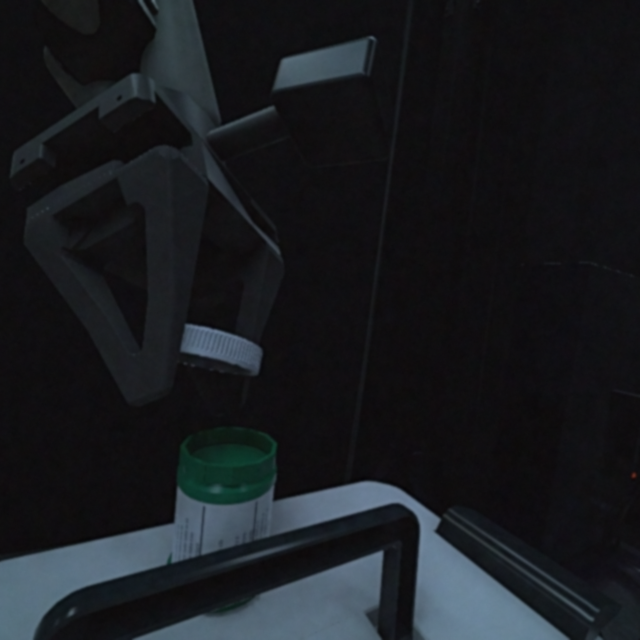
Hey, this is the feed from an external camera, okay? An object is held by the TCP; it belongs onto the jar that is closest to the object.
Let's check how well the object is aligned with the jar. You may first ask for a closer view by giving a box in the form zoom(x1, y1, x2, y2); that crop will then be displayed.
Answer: zoom(60, 280, 320, 540)
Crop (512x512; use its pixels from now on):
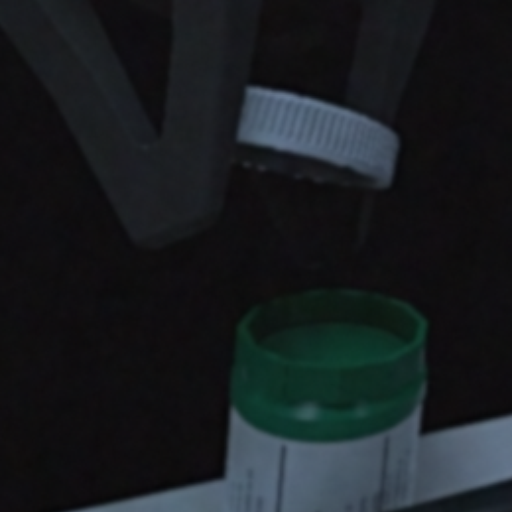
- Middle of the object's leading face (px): (284, 163)
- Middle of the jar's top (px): (335, 324)
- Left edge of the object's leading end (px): (172, 138)
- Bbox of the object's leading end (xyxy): [170, 133, 389, 187]
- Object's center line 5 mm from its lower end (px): (291, 138)
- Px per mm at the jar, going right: 5.3
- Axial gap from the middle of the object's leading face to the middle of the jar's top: 29.7 mm
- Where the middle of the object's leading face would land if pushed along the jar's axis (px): (271, 313)
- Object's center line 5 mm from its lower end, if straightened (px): (286, 137)
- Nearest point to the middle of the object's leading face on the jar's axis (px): (349, 172)

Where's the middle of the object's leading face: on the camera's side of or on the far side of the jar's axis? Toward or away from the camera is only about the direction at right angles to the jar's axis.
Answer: Far side

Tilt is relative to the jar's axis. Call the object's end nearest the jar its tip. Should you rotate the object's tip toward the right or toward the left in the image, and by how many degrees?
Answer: Toward the right, 10°

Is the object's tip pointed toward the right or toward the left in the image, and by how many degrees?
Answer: Toward the left, 10°

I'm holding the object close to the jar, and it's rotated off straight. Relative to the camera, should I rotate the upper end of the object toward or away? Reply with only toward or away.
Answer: toward

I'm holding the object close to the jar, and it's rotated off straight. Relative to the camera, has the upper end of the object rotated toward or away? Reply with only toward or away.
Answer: away
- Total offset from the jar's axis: 13.2 mm
